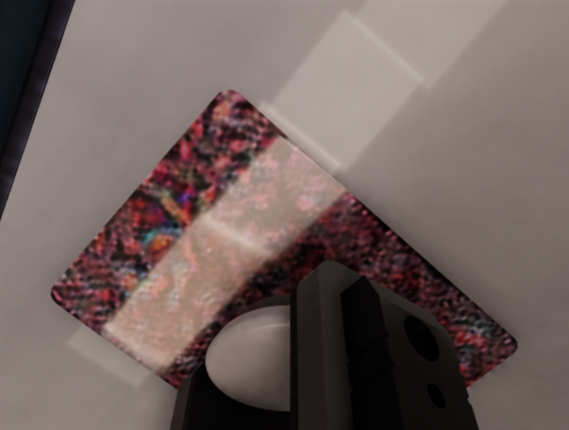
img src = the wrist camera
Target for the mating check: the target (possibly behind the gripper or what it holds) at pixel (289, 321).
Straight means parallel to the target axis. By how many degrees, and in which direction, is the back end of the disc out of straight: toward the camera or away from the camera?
22°, away from the camera
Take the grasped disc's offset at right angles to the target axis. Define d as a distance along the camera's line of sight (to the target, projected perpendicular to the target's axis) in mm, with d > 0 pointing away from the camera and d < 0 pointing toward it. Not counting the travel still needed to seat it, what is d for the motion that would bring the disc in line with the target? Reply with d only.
4
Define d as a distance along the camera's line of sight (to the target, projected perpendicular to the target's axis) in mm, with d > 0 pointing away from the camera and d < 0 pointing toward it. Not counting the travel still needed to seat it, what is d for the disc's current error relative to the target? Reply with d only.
-4
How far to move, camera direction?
4 mm away from the camera.
